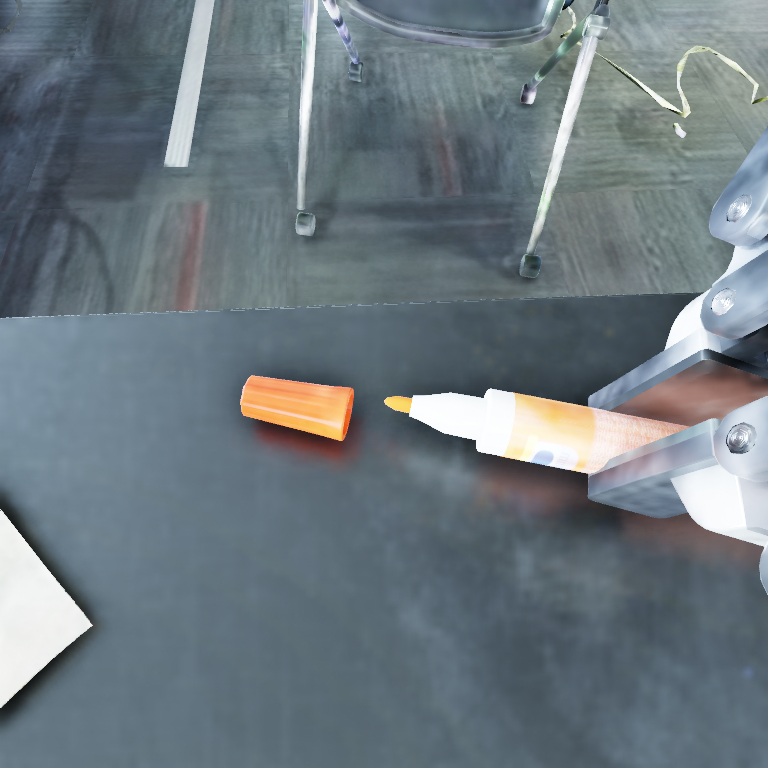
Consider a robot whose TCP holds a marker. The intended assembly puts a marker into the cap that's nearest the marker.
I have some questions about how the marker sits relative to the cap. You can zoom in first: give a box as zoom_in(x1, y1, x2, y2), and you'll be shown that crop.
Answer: zoom_in(300, 250, 520, 470)
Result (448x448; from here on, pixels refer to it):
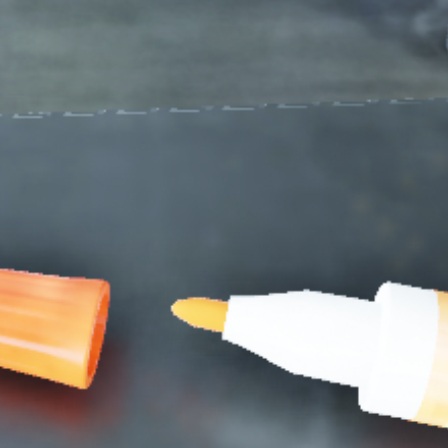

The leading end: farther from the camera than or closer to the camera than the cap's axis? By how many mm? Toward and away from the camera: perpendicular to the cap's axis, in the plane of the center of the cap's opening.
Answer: Unclear from this view: somewhere between 11.0 mm closer and 1.0 mm closer. I'd look again from closer, or from another side.

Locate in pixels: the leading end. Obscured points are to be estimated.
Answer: (171, 306)

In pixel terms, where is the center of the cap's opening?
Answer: (97, 335)

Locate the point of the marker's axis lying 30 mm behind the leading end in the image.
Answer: (412, 353)

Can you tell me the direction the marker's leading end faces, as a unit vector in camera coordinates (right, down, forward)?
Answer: [-0.98, -0.19, 0.07]

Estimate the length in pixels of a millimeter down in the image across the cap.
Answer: 7.7

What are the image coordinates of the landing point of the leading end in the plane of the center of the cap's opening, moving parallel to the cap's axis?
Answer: (99, 293)

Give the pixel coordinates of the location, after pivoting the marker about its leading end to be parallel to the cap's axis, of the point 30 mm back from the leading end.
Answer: (411, 352)
